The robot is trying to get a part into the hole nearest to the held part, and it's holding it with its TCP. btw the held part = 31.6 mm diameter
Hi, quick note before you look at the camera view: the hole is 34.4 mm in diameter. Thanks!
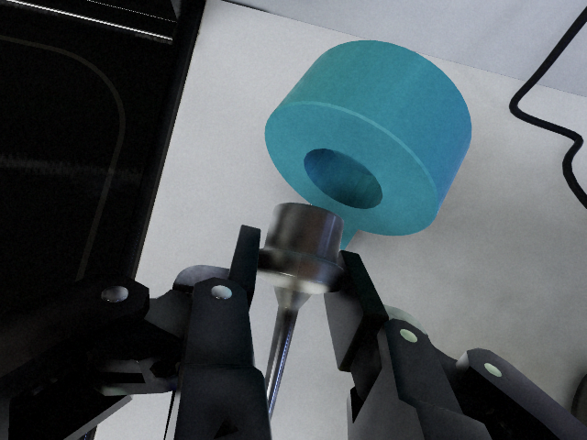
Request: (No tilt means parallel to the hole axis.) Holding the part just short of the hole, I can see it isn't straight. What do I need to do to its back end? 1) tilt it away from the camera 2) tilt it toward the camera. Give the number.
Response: 2
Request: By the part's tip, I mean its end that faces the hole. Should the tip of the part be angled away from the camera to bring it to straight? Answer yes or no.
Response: yes
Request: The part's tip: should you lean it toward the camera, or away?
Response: away
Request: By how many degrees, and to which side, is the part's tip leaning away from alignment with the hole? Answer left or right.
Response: 20 degrees, left
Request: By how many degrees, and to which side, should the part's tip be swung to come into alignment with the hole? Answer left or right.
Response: 20 degrees, right
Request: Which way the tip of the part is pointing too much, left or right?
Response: It points too much to the left.
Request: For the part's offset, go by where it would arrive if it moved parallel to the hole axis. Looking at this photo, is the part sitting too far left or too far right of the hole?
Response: It's sitting too far left.
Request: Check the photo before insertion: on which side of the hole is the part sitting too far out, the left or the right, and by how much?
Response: The left, 3.2 mm
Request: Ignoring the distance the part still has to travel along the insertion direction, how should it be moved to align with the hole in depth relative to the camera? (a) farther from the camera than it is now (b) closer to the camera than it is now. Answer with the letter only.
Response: a
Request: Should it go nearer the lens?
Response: No
